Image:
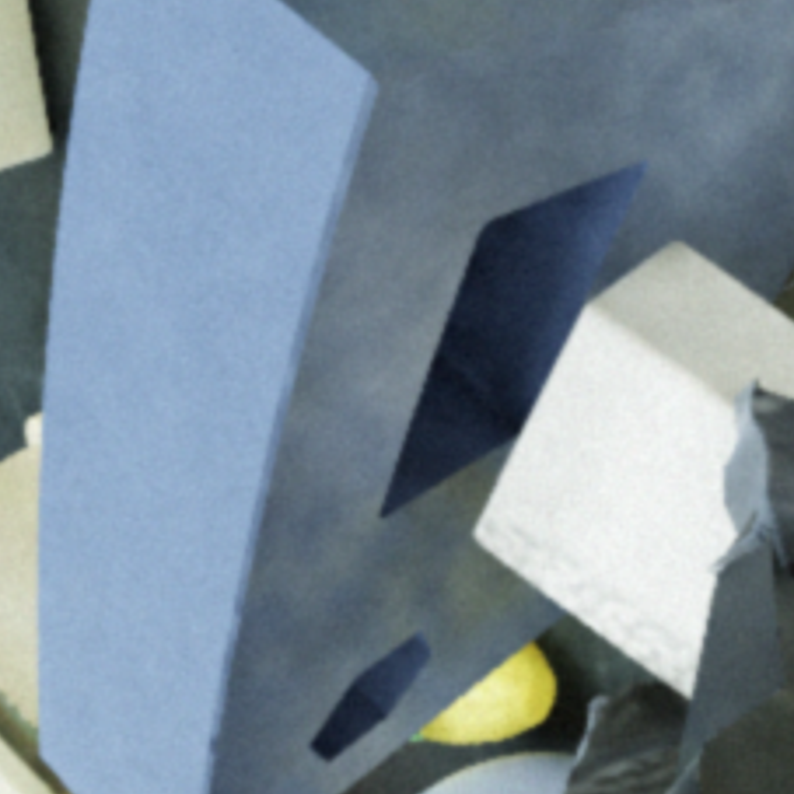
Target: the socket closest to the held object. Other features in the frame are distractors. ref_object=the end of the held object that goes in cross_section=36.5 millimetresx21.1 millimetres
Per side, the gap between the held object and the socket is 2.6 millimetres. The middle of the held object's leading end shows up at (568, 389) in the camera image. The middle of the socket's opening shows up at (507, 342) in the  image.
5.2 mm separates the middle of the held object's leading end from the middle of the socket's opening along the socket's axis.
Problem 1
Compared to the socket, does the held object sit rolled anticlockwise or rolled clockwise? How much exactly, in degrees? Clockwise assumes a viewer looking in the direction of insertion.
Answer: Clockwise, 2°
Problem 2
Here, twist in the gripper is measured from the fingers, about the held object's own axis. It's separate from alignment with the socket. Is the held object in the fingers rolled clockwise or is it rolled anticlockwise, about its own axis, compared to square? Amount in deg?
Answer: Anticlockwise, 1°
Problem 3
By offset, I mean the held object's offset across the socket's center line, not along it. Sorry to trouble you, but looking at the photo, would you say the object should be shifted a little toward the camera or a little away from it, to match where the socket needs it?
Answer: toward
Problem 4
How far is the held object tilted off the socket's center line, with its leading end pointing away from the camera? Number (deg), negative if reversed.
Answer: -7
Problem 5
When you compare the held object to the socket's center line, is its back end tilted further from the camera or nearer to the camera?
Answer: Further
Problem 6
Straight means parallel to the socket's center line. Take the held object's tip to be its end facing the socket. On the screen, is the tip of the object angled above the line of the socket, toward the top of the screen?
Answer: No
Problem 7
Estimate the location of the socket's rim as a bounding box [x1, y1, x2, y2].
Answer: [376, 157, 652, 522]
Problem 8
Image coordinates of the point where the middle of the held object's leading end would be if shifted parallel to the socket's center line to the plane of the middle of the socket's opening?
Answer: (536, 360)
